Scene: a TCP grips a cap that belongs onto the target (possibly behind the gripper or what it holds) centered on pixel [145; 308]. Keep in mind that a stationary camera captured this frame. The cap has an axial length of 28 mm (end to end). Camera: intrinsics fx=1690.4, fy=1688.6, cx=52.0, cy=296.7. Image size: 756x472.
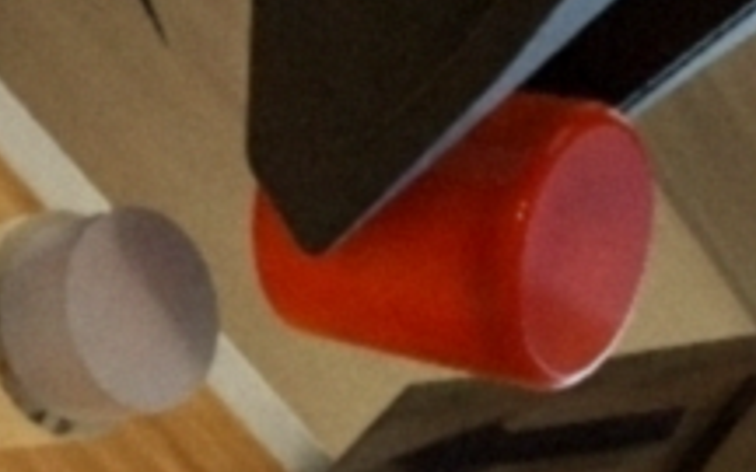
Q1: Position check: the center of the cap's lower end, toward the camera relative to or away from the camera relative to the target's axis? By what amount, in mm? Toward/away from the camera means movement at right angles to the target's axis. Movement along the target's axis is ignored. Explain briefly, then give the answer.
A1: Leading end at (336, 204), target at (145, 308)
Gap along the axis ≈ 18.7 mm
Pushed straight on, it lands at (205, 237)
Its miss has a component of 74.2 px away from the camera
Scale that way ≈ 6.58 px/mm
Offset = 74.2 / 6.58 = 11.3 mm
Answer: Away, 11.3 mm
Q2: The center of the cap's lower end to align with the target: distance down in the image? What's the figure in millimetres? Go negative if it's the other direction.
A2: 5.9
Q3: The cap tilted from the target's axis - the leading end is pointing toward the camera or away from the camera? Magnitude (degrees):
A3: Toward, 1°
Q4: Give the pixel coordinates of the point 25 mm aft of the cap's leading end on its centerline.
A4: (559, 245)
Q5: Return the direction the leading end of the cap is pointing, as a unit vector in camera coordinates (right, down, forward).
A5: [-0.69, -0.19, 0.70]
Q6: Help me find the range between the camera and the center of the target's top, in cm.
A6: 17.7 cm
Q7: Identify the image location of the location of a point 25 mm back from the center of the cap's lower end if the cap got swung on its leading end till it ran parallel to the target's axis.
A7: (550, 150)
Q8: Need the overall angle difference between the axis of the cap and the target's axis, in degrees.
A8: 20°
